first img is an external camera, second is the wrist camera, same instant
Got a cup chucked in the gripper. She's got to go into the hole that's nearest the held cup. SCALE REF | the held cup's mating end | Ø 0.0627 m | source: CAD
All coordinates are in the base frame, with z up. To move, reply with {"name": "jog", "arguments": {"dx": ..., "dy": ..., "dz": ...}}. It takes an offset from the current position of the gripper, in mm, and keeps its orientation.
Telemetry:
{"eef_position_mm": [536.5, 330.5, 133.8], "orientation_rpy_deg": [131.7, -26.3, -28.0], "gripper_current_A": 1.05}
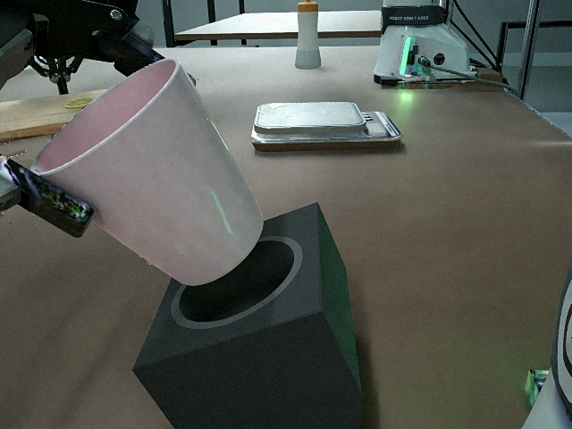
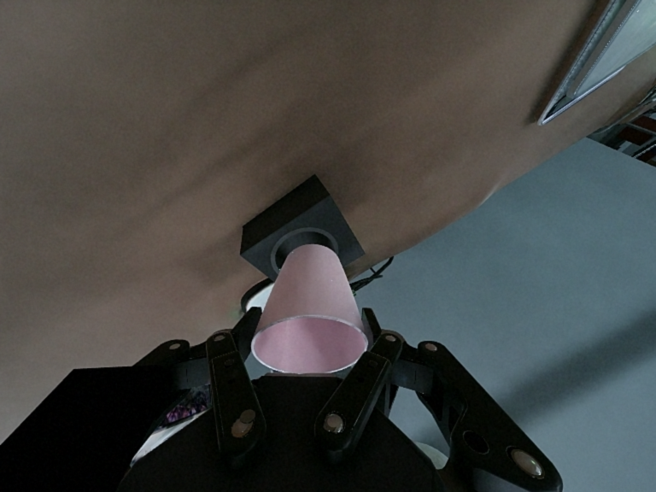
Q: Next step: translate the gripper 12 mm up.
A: {"name": "jog", "arguments": {"dx": 0.0, "dy": 0.0, "dz": 12.0}}
